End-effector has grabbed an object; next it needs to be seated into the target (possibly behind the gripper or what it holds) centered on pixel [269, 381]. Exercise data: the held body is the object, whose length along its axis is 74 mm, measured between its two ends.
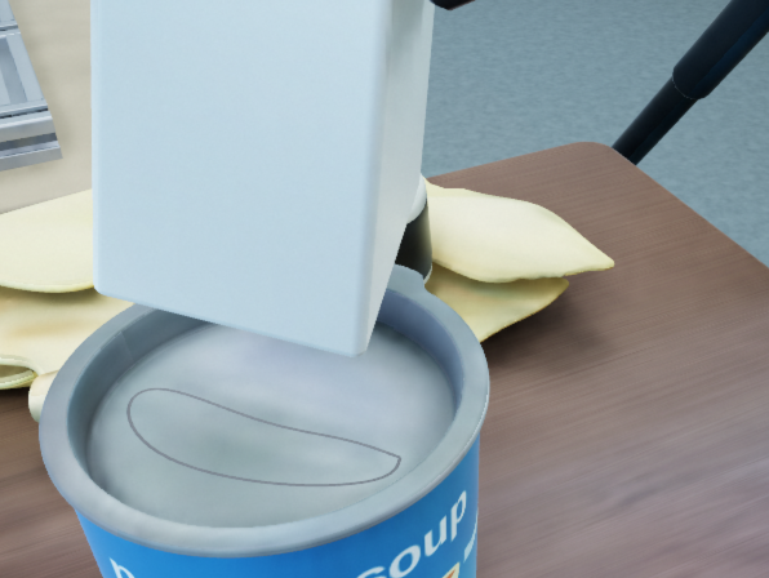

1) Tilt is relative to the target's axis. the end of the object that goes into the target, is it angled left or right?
left
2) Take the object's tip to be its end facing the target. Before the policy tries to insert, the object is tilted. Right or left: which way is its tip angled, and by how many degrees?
Left, 8.2 degrees
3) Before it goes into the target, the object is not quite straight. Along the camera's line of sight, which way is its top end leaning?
Toward the camera
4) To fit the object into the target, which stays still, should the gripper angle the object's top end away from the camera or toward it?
Angle the top end 13.5 degrees away from the camera.
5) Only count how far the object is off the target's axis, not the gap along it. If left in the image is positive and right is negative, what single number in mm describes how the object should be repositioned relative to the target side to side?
+3.5 mm
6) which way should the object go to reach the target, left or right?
left
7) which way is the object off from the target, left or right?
right
